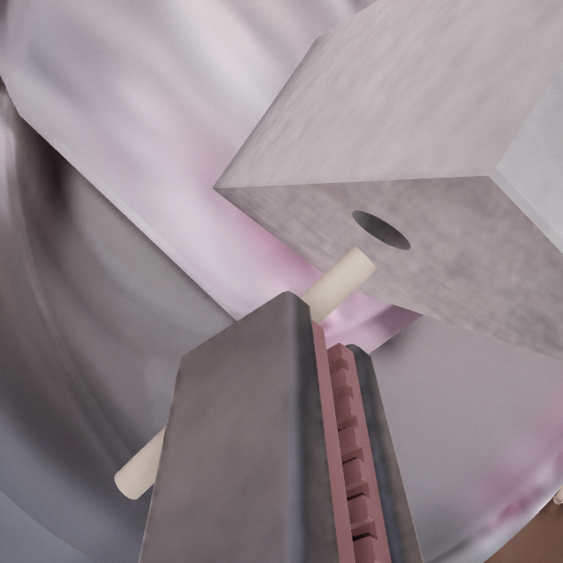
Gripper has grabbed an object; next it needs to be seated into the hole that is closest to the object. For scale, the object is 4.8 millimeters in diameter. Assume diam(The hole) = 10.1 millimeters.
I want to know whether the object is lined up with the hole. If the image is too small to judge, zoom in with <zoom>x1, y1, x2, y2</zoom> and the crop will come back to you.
<zoom>270, 160, 470, 360</zoom>
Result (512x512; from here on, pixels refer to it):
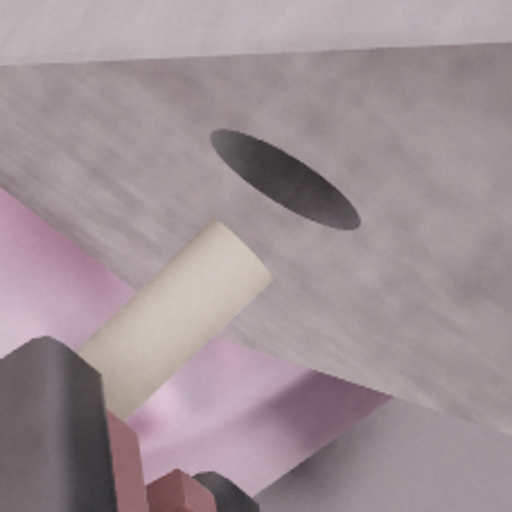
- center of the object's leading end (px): x=242, y=249
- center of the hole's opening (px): x=283, y=180
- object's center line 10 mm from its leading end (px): x=114, y=372
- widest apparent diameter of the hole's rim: 175 px
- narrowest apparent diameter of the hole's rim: 47 px
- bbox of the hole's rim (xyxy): [209, 129, 360, 230]
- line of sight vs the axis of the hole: 74°
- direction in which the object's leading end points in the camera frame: [0.72, -0.69, -0.02]
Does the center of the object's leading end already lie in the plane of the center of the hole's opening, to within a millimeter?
no
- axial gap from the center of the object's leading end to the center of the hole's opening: 5.3 mm
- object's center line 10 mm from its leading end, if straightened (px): x=145, y=397
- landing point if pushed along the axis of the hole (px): x=292, y=173
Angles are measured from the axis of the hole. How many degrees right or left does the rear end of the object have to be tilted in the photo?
13° right.
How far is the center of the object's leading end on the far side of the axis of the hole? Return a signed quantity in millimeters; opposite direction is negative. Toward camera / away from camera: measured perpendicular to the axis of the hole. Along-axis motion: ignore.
-2.2
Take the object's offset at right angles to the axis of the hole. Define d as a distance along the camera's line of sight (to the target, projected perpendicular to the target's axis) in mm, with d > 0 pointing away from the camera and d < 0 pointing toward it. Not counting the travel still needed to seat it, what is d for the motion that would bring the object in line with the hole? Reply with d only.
2.2
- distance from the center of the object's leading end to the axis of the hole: 2.2 mm
